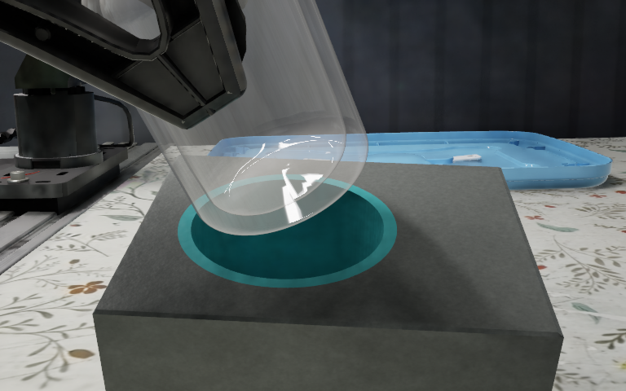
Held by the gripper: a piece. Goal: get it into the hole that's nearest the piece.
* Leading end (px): x=286, y=183
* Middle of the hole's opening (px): x=287, y=223
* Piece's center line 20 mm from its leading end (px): x=252, y=111
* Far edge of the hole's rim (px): x=287, y=179
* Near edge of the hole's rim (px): x=288, y=279
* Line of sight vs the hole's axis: 59.1 degrees
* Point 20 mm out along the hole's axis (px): x=287, y=145
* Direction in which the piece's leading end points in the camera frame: [0.36, 0.78, 0.52]
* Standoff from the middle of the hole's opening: 8 mm
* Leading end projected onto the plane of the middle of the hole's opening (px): x=287, y=213
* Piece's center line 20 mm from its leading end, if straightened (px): x=286, y=102

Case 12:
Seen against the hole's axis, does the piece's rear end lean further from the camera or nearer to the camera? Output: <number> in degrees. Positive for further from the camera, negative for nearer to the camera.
-4.5

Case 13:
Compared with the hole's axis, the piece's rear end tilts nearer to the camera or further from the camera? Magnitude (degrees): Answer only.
Nearer, 4.5 degrees

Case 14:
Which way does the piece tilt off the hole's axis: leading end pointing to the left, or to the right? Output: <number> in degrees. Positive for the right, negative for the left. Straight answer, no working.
+21.7

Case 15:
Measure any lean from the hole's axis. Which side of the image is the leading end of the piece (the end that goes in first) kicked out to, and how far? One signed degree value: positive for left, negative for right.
-21.7°

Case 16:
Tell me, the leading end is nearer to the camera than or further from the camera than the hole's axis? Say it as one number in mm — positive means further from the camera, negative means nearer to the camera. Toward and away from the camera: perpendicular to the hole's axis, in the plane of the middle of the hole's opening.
+5

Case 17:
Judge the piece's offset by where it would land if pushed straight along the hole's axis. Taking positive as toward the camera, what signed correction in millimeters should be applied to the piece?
+5 mm
